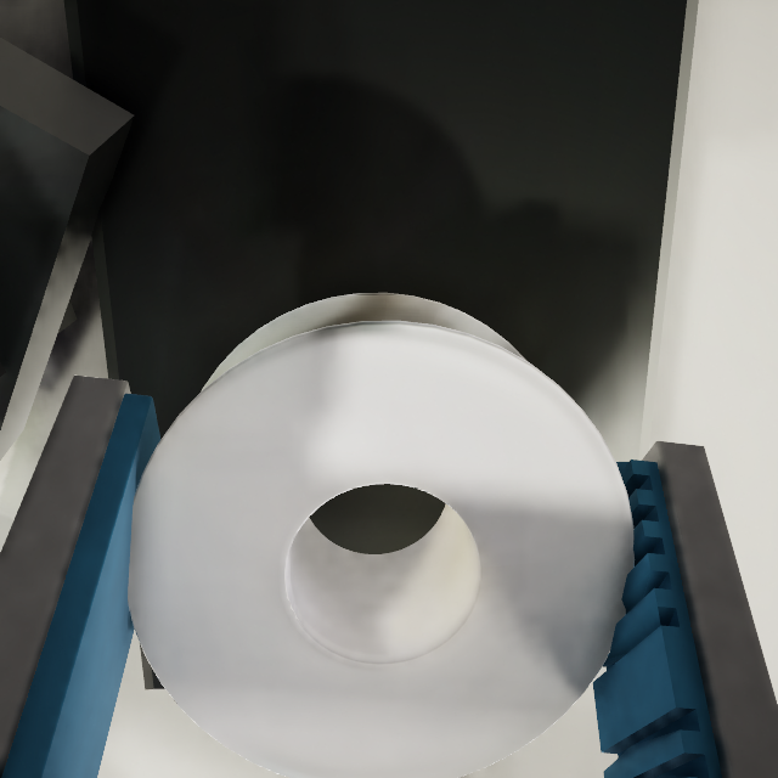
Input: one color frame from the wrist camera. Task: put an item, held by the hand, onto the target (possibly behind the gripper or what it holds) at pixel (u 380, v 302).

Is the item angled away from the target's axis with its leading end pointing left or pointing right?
Left

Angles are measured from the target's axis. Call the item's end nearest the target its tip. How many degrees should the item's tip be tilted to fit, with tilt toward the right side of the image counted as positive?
2°

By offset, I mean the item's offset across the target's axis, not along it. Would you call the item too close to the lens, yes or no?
No

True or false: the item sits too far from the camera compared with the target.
True

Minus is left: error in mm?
-1.3 mm

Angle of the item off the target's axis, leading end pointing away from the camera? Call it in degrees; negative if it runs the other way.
8
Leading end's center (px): (375, 486)
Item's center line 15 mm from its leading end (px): (379, 528)
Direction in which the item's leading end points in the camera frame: [-0.05, -0.24, 0.97]

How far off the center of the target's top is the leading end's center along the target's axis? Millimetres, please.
Hard to tell from nearly end-on: about 24 to 38 mm. A side view would settle it.
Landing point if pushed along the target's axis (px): (375, 411)
